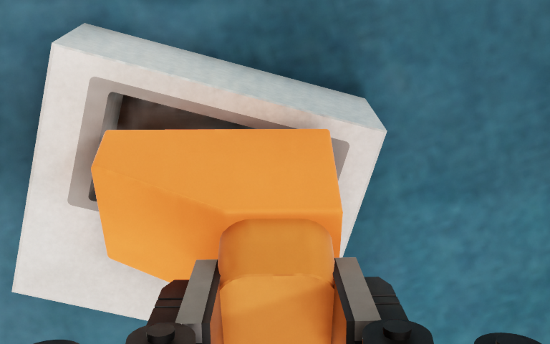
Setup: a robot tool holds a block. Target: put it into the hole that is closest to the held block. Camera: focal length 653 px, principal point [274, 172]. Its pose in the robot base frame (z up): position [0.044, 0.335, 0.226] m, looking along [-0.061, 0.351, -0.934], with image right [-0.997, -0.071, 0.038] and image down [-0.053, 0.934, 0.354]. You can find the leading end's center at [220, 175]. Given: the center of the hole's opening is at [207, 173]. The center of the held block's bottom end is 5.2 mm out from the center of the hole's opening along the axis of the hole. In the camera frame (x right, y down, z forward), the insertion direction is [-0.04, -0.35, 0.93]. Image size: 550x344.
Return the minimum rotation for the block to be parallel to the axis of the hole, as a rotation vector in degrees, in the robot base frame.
[14, 0, 0]
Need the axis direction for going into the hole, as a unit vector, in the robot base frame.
[0.00, 0.00, -1.00]
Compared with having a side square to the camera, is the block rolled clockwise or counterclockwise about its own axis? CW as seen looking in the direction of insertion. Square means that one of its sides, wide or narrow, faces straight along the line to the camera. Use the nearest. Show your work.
Across its leading end, its midline runs from [112, 176] to [327, 174]
Square to the camera, that would run from [111, 165] to [326, 185]
So it's rolled about 7° counterclockwise
Answer: Counterclockwise
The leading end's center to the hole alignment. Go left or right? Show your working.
Leading end at [220, 175], hole at [207, 173]
Gap along the axis ≈ 5.2 mm
Pushed straight in, it lands at [220, 169]
Its miss has a component of 12.5 px right
Scale that way ≈ 3.3 px/mm
Offset = 12.5 / 3.3 = 3.8 mm
Answer: Left
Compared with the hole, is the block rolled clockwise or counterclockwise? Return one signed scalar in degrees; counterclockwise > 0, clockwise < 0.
16
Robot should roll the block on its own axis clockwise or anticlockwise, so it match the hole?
clockwise
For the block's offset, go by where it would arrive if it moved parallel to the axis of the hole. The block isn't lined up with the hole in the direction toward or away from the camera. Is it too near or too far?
Too near
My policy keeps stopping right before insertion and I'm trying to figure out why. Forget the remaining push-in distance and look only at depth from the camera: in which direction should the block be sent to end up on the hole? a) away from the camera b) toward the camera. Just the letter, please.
a
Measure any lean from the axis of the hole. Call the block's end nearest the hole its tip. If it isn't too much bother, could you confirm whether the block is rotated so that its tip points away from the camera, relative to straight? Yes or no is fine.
No
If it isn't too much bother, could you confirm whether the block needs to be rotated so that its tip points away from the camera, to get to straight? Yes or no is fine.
Yes
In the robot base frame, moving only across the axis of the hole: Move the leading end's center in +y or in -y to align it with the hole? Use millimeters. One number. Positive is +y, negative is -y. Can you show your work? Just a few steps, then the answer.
Move right ≈ -3.8 mm, along [-1.00, 0.09, 0.00]
Move away from the camera ≈ 2.0 mm, along [0.09, 1.00, 0.00]
y: -3.8 × 0.09 + 2.0 × 1.0 = 1.7 mm
Answer: 1.7
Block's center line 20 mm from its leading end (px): [215, 217]
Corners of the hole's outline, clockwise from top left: [108, 90], [329, 147], [296, 248], [87, 199]
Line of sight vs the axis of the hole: 21°
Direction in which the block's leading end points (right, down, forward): [-0.01, -0.56, 0.83]
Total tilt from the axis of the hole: 14°
